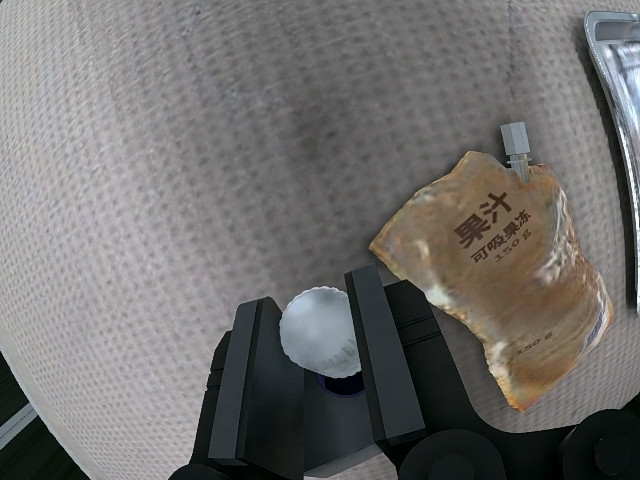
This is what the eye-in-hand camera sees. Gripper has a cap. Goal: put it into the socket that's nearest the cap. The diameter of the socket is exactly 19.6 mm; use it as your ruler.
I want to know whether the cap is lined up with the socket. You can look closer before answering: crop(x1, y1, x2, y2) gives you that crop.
crop(260, 260, 420, 420)
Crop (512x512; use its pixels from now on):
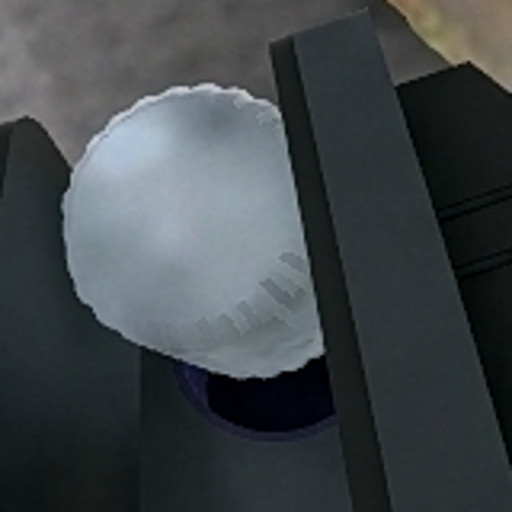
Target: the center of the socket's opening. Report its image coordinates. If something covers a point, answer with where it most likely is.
(279, 338)
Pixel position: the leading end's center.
(257, 270)
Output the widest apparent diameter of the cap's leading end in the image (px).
221 px
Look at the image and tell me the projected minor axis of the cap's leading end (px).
207 px
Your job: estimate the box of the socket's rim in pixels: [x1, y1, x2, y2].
[180, 250, 379, 431]
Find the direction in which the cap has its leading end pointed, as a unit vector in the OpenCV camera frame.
[0.31, 0.51, 0.80]
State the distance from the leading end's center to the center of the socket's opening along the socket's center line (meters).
0.0153 m
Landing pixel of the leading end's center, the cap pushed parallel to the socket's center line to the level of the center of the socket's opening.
(282, 336)
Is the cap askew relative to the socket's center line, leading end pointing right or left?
right
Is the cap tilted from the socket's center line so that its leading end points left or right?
right
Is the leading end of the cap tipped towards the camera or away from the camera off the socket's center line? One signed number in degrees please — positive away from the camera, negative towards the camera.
11
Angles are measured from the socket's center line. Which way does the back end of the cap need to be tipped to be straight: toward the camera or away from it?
The back end needs to be tipped away from the camera.
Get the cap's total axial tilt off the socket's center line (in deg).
15°
